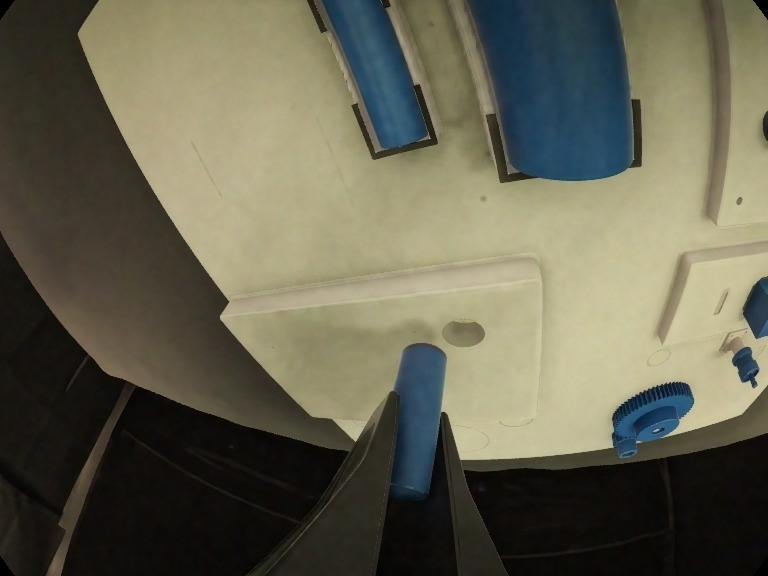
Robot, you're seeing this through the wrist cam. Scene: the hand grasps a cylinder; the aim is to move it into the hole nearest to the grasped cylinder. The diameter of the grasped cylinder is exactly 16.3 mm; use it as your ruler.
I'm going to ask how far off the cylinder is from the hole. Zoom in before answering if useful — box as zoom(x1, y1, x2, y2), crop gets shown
zoom(280, 250, 550, 520)
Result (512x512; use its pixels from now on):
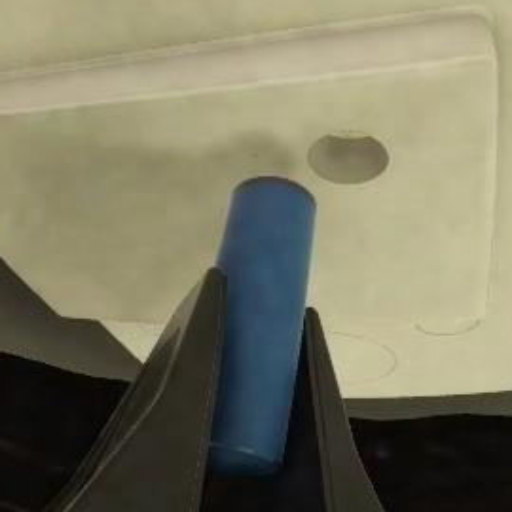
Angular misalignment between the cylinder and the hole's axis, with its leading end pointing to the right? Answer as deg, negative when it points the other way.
+1
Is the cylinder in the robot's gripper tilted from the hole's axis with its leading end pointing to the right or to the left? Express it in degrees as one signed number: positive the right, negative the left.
+1
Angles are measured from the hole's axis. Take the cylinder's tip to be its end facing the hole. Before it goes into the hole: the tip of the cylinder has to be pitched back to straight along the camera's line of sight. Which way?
Toward the lens
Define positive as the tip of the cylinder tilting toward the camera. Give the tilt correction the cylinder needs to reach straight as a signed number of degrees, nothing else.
3
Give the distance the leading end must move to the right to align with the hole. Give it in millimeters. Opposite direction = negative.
+13.6
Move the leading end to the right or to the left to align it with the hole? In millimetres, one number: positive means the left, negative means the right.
-13.6
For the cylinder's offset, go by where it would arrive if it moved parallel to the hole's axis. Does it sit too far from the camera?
No.
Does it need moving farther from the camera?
Yes.
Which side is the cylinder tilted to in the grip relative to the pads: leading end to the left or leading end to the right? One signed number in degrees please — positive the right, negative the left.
0
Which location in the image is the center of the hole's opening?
(347,160)
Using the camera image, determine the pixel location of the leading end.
(273,203)
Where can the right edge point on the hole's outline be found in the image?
(388,163)
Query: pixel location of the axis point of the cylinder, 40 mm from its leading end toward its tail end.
(235,404)
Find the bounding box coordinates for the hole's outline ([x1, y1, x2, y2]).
[307, 132, 388, 185]
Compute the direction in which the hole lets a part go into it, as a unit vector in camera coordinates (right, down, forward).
[0.20, -0.67, 0.72]
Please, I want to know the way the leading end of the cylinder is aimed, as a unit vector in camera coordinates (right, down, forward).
[0.21, -0.62, 0.75]
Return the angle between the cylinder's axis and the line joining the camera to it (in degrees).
51°
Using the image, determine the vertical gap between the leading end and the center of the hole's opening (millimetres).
15.1 mm
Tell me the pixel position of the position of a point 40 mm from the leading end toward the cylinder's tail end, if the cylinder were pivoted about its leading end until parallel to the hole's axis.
(239,409)
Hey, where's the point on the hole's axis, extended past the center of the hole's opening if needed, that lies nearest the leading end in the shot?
(344,220)
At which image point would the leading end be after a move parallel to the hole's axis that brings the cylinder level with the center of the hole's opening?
(282,142)
